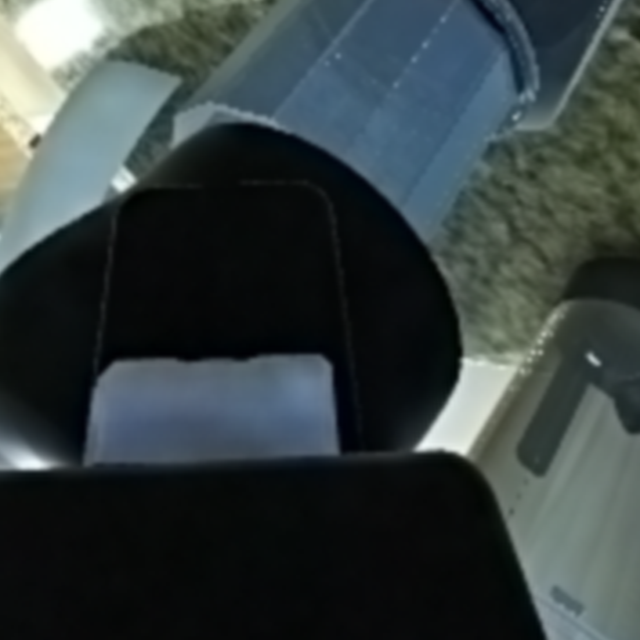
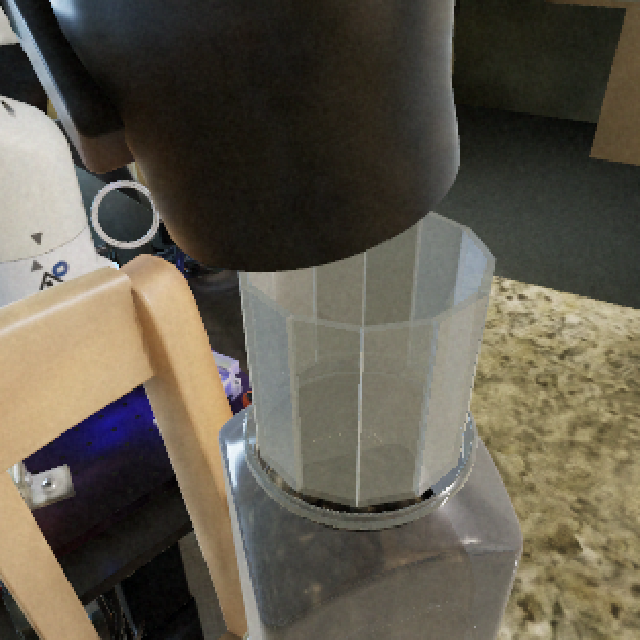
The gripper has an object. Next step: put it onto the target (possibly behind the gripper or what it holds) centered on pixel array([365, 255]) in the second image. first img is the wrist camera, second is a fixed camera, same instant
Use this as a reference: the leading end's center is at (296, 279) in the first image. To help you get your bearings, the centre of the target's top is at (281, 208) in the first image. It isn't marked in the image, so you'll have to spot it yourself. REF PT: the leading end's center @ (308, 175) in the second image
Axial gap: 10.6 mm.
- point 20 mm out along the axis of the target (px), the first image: (199, 319)
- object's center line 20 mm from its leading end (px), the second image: (273, 44)
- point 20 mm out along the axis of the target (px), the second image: (369, 128)
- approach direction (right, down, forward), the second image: [-0.01, 0.80, 0.59]
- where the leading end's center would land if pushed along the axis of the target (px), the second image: (310, 235)
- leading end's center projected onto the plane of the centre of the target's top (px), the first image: (338, 219)
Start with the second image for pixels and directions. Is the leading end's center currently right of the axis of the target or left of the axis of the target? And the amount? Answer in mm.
left, 8.9 mm
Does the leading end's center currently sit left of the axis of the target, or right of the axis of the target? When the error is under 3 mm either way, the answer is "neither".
left
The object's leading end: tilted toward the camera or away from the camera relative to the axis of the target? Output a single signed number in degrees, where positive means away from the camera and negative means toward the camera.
7.8
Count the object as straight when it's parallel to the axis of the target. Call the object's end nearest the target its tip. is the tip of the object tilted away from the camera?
yes
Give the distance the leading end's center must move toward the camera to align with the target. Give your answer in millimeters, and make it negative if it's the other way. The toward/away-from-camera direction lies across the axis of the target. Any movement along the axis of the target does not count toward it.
6.4
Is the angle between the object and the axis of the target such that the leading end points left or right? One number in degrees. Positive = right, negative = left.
11.9
